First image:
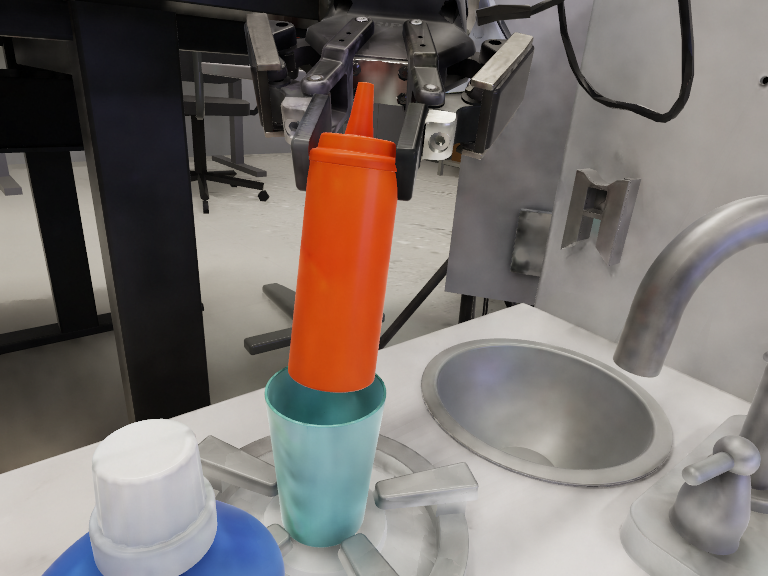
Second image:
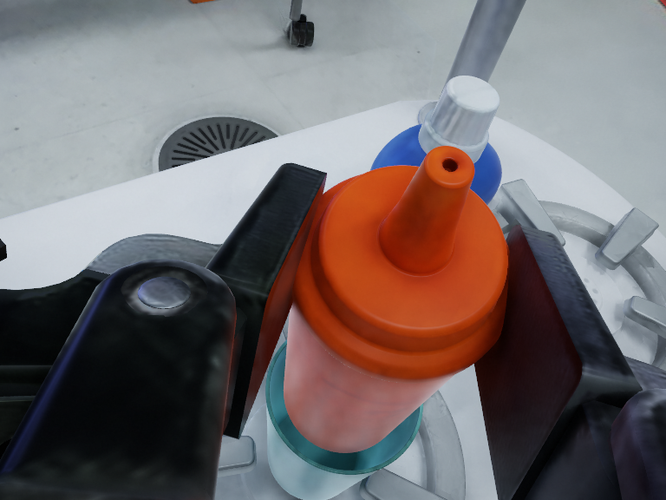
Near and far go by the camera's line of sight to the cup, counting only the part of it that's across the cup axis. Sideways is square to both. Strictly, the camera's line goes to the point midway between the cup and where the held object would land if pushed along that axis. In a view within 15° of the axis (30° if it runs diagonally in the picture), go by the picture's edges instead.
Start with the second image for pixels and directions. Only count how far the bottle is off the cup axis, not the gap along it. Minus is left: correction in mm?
0.7 mm

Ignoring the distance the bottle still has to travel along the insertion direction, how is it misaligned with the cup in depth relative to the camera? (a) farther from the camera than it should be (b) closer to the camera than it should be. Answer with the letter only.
b

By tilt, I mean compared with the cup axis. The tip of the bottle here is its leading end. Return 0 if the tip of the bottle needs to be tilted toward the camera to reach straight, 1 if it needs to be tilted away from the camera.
0

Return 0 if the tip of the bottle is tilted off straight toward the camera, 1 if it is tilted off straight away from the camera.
1

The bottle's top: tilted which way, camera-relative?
Toward the camera.
